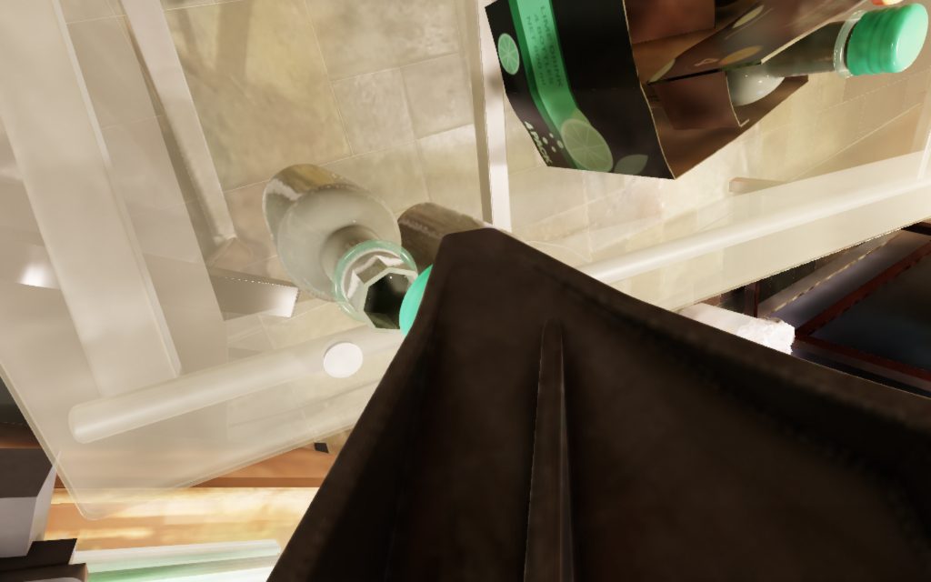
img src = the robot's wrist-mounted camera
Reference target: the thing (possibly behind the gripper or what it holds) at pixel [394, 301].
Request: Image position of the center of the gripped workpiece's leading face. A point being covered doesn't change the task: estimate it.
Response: [446, 302]

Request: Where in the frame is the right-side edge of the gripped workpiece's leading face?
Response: [488, 289]

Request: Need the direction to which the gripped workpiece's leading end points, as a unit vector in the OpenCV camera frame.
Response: [-0.58, -0.48, 0.66]

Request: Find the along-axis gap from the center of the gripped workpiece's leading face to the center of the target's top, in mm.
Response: 21 mm

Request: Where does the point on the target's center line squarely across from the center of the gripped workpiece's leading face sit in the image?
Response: [421, 331]

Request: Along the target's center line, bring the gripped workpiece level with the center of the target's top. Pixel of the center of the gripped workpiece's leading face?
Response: [415, 276]

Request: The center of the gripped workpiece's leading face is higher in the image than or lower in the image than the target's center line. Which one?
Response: Higher

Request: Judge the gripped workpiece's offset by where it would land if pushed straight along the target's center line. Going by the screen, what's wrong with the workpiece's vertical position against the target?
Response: It's high

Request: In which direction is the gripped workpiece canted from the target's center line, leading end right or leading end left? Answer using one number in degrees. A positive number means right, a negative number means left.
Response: -10

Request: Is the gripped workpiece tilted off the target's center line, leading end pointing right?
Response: No

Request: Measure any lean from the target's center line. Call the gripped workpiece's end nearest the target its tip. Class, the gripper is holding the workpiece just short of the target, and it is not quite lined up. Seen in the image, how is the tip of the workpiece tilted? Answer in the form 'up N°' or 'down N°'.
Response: up 12°

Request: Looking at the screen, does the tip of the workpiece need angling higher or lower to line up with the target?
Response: Lower

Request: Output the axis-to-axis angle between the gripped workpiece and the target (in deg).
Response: 16°
